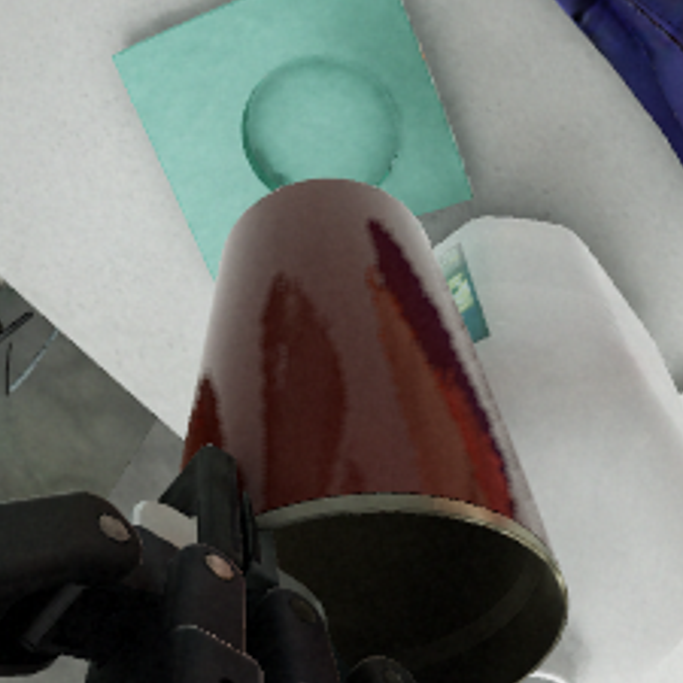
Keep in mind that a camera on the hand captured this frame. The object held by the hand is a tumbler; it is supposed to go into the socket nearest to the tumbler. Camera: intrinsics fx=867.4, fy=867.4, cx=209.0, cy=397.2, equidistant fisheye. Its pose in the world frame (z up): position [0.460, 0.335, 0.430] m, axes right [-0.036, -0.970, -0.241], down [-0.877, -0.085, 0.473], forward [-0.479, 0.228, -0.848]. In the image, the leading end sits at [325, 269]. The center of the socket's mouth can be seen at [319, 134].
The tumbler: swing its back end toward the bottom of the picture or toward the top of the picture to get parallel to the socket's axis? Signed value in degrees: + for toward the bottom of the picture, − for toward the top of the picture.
-12.5
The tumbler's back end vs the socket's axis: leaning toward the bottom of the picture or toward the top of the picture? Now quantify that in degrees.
down, 12.5 degrees
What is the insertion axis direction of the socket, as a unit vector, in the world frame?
[0.00, 0.00, -1.00]
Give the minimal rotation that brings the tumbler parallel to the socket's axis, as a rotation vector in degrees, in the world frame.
[-11, 13, 0]
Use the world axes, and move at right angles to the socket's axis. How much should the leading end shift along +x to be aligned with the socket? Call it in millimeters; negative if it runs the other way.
15.3
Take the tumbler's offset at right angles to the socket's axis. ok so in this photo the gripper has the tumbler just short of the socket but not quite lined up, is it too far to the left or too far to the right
too far to the right
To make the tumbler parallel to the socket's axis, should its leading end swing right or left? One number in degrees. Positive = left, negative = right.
-11.0
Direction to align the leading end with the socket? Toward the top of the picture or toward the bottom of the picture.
up
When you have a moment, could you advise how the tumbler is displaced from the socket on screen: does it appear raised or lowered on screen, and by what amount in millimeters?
Lowered, 14.6 mm
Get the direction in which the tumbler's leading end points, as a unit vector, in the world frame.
[0.22, 0.18, -0.96]
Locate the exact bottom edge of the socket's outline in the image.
[316, 209]
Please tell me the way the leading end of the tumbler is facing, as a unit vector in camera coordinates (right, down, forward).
[0.05, -0.66, 0.75]
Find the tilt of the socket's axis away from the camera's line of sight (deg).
13.3 degrees
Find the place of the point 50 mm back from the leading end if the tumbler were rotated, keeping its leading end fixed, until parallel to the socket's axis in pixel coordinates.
[303, 331]
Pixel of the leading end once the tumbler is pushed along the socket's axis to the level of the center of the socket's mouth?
[361, 167]
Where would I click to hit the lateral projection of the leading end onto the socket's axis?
[263, 221]
